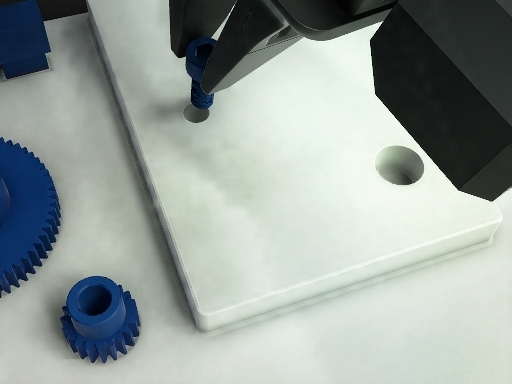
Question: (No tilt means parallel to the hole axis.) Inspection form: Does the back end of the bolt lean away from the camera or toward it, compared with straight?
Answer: The back end leans 9.7° toward the camera.

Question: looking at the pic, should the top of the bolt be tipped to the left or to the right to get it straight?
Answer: left

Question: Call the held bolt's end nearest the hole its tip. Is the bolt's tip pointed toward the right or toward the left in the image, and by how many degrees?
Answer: Toward the left, 3.2°

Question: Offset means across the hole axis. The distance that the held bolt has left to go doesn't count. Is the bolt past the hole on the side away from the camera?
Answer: Yes

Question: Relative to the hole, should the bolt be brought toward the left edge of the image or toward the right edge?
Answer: It should be brought toward the left edge.

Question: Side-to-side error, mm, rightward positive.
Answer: 2.1 mm

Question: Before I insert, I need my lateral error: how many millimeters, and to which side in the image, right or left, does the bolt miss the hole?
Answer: 2.1 mm, right
